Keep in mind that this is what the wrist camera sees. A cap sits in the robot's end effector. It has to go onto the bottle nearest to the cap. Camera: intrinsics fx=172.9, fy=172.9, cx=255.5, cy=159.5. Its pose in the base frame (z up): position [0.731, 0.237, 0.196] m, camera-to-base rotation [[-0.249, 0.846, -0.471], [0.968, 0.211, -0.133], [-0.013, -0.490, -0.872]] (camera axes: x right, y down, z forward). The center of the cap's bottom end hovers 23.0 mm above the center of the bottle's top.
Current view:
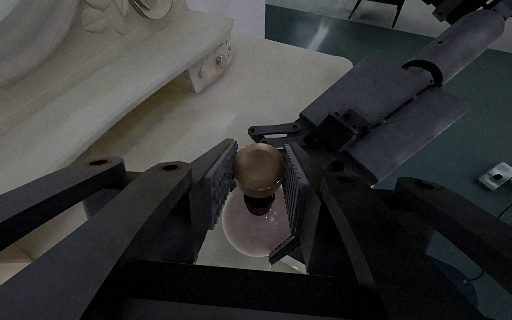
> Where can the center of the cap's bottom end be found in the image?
(258, 175)
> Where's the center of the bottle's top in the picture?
(259, 192)
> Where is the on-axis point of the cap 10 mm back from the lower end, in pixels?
(258, 168)
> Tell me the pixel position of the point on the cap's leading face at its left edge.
(235, 175)
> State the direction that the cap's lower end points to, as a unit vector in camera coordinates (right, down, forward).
[0.00, 0.49, 0.87]
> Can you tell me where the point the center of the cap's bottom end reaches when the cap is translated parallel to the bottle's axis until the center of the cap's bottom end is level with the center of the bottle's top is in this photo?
(258, 188)
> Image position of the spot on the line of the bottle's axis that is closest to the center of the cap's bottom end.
(259, 179)
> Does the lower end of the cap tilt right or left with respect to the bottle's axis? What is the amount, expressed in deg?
0.6 deg left
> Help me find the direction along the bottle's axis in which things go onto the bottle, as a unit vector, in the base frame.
[0.00, 0.00, -1.00]
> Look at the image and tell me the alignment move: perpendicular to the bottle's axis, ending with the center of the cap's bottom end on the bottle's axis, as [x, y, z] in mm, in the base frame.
[2.9, 1.1, 0.0]
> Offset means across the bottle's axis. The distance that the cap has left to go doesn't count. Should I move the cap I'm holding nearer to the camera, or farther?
I should move it nearer.
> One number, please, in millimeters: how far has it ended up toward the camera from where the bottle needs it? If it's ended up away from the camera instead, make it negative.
-3 mm
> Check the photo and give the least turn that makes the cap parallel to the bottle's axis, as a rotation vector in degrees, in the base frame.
[1, 0, 0]
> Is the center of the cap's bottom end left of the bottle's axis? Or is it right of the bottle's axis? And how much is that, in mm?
0 mm
